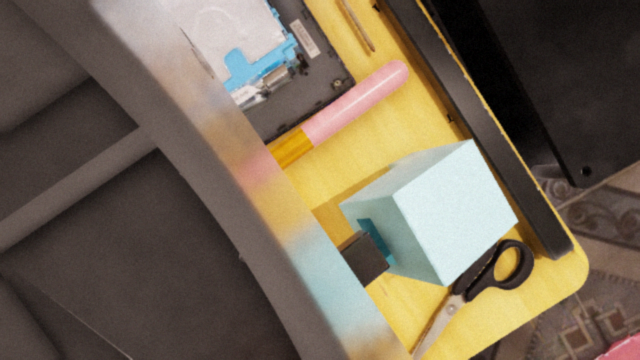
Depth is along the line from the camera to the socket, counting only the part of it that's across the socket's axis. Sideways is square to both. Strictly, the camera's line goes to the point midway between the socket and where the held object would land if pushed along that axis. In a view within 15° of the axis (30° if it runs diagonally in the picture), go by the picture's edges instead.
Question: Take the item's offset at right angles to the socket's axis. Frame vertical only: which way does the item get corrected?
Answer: Toward the top
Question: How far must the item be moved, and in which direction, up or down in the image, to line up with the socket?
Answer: 1.9 mm up
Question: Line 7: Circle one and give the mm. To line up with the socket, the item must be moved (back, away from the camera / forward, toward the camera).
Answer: Back, away from the camera, 4.6 mm
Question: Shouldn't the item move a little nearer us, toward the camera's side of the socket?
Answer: No
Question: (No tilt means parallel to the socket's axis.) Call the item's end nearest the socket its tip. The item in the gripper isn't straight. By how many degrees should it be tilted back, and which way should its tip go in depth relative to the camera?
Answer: 11°, tip away from the camera
